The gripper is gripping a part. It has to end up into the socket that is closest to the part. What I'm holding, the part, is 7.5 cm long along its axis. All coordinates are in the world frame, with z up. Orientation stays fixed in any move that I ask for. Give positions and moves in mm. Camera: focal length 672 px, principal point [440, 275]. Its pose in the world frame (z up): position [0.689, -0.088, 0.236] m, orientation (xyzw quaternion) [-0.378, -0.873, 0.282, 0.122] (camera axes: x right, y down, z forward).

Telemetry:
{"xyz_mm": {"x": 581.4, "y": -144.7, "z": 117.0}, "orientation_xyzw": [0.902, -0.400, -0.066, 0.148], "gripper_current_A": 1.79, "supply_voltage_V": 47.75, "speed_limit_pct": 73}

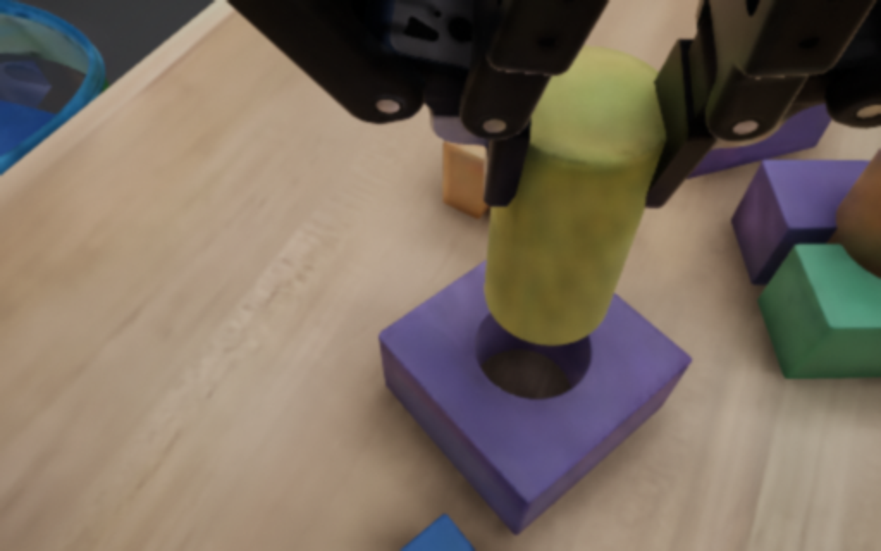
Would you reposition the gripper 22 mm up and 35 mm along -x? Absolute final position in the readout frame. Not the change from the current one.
{"x": 546.4, "y": -144.7, "z": 139.0}
